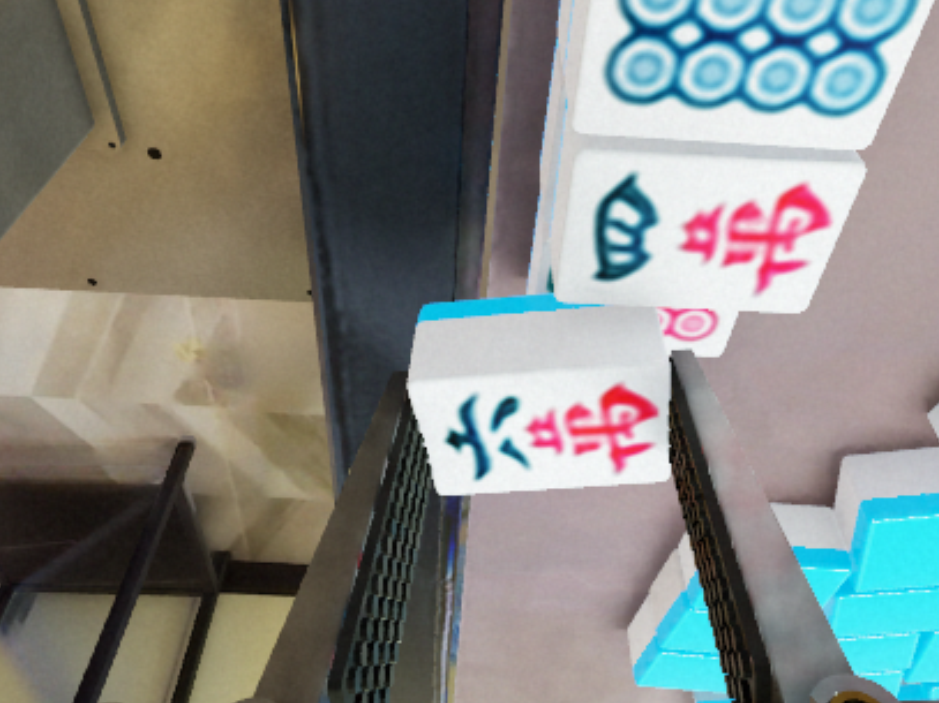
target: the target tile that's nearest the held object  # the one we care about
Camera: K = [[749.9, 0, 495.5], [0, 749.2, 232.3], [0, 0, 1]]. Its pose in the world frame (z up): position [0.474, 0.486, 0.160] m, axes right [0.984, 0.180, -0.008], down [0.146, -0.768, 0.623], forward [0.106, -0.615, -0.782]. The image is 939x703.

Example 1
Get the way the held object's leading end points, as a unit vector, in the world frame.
[0.02, -0.06, -1.00]
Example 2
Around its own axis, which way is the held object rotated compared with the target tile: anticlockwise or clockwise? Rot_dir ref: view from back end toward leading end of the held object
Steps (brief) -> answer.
Across its leading end, its midline runs from (434, 358) to (650, 340)
Matched to the target tile, that would run from (433, 342) to (648, 357)
So it's rolled about 12° anticlockwise
Answer: anticlockwise
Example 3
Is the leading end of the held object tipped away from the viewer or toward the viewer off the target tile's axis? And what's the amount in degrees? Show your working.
If it were straight, the held object would be seen about 48° from end-on
It's seen about 44° from end-on
Its back end leans 48 - 44 = 4° toward the viewer, so its leading end points away from the viewer
Answer: away, 4°
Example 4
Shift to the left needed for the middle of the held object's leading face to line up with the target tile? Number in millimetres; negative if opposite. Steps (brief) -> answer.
Leading end at (541, 349), target tile at (638, 303)
Gap along the axis ≈ 14.4 mm
Pushed straight on, it lands at (538, 306)
Its miss has a component of 99.6 px to the left
Scale that way ≈ 4.07 px/mm
Offset = 99.6 / 4.07 = 24.5 mm
Answer: -24.5
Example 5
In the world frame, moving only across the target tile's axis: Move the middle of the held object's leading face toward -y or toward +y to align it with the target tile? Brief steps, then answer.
Move to the right ≈ 24.5 mm, along [0.94, 0.34, 0.00]
Move away from the viewer ≈ 2.9 mm, along [0.34, -0.94, 0.00]
y: 24.5 × 0.34 + 2.9 × -0.94 = 5.6 mm
Answer: +y
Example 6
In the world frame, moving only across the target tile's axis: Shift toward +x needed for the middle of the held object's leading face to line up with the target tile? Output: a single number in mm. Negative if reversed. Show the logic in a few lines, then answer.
Move to the right ≈ 24.5 mm, along [0.94, 0.34, 0.00]
Move away from the viewer ≈ 2.9 mm, along [0.34, -0.94, 0.00]
x: 24.5 × 0.94 + 2.9 × 0.34 = 24.0 mm
Answer: 24.0
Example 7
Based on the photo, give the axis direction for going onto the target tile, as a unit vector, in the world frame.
[0.00, 0.00, -1.00]
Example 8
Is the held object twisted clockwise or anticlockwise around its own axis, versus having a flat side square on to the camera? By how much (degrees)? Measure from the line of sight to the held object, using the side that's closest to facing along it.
anticlockwise, 4°
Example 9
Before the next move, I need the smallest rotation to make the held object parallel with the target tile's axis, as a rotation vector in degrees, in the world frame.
[3, 1, 0]
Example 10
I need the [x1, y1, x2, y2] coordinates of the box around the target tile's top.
[526, 238, 764, 359]
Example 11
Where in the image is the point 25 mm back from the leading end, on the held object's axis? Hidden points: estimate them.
(544, 434)
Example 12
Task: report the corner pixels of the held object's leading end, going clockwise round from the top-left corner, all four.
(420, 301), (648, 280), (651, 394), (447, 409)
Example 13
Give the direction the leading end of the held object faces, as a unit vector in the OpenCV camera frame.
[0.02, -0.57, 0.82]
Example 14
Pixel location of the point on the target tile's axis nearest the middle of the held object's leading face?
(647, 346)
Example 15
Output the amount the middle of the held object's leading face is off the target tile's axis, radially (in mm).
24.7 mm
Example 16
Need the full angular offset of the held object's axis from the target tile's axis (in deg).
4°
